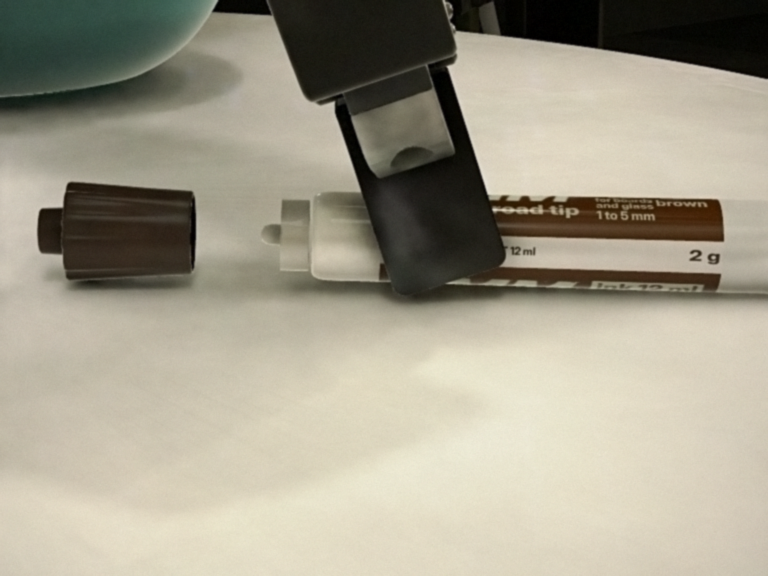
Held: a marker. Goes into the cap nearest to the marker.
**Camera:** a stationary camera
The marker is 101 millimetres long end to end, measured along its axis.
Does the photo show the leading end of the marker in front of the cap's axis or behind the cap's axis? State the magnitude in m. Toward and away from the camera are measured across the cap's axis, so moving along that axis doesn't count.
Can't tell exactly from this view: somewhere between 0.0020 m in front and 0.0100 m behind. I'd look again from closer, or from another side.

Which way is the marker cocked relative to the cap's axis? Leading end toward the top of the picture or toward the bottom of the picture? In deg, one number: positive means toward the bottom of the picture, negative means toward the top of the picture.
-0.7

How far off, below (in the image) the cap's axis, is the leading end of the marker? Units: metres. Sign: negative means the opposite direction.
0.0000

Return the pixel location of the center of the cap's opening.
[193, 233]

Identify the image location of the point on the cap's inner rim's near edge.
[190, 233]

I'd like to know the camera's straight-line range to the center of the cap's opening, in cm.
41.0 cm

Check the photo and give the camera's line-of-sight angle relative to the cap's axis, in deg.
86.0°

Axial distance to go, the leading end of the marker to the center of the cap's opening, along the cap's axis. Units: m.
0.0127 m
